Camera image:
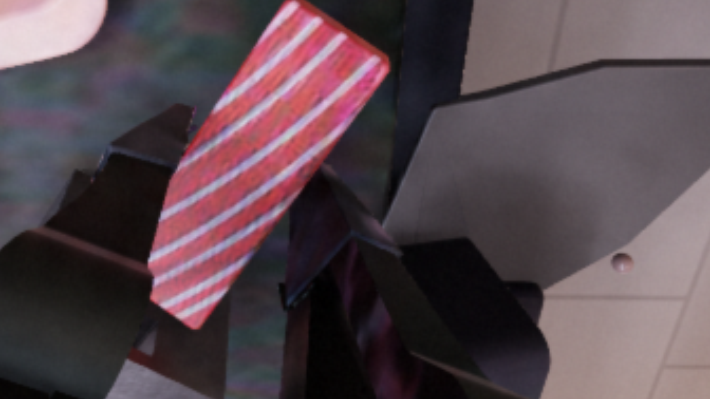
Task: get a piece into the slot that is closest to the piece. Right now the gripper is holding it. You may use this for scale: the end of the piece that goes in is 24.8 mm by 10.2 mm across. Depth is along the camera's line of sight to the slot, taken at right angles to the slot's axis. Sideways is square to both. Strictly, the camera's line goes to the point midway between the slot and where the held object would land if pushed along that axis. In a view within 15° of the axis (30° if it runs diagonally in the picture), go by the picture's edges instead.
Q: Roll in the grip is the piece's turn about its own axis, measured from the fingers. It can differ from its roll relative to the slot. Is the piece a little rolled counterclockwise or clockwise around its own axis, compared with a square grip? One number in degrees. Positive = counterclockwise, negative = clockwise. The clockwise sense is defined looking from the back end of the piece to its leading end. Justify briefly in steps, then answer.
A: Across its leading end, its midline runs from [114, 260] to [201, 321]
Square in the fingers, that would run from [110, 269] to [203, 311]
So it's rolled about 18° clockwise
Answer: -18

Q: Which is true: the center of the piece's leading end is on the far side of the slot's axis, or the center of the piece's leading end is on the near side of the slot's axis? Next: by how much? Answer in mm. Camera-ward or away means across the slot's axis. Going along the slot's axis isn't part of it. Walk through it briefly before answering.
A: Leading end at [157, 291], slot at [109, 316]
Gap along the axis ≈ 12.6 mm
Pushed straight in, it lands at [132, 323]
Its miss has a component of 9.3 px to the far side
Scale that way ≈ 3.07 px/mm
Offset = 9.3 / 3.07 = 3.0 mm
Answer: far side, 3.0 mm

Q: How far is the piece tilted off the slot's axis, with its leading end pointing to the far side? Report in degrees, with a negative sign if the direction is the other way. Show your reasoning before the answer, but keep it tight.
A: If it were straight, the piece would be seen about 49° from end-on
It's seen about 57° from end-on
Its back end leans 57 - 49 = 8° to the far side, so its leading end points to the near side
Answer: -8

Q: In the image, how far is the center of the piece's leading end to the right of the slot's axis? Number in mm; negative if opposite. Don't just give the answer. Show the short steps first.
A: Leading end at [157, 291], slot at [109, 316]
Gap along the axis ≈ 12.6 mm
Pushed straight in, it lands at [132, 323]
Its miss has a component of 22.2 px right
Scale that way ≈ 4.19 px/mm
Offset = 22.2 / 4.19 = 5.3 mm
Answer: +5.3

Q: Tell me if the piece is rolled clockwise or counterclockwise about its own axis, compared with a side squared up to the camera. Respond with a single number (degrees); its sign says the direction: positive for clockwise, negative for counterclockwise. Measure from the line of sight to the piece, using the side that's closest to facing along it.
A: -2

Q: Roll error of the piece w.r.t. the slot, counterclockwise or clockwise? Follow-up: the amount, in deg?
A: clockwise, 15°

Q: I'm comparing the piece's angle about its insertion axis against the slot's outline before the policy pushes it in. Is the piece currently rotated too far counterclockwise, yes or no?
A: No.

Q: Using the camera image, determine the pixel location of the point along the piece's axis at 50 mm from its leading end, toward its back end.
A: [275, 122]

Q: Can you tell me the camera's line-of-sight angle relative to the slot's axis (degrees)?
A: 46°

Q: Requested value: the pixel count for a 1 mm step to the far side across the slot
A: 3.1

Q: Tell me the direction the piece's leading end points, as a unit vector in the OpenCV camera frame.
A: [-0.53, 0.80, 0.29]

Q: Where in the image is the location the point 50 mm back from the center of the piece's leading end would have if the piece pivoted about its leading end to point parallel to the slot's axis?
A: [279, 140]

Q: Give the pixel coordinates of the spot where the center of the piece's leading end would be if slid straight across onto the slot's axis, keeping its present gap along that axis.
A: [134, 283]
